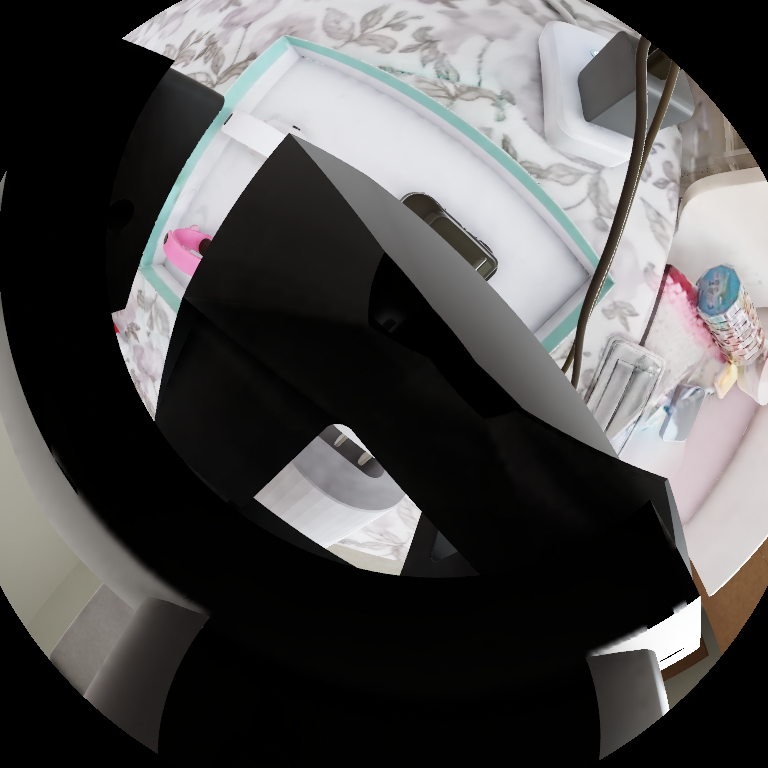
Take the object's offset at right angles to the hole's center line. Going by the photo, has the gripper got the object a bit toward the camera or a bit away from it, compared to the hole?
A bit toward the camera, 15 mm.
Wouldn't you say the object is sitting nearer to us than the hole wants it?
Yes
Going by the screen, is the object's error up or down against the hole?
The error is down on the screen.
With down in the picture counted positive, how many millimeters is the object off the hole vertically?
5 mm
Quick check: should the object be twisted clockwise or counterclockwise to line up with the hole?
clockwise
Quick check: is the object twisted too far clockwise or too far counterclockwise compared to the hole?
counterclockwise
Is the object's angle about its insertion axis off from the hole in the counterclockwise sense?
Yes.
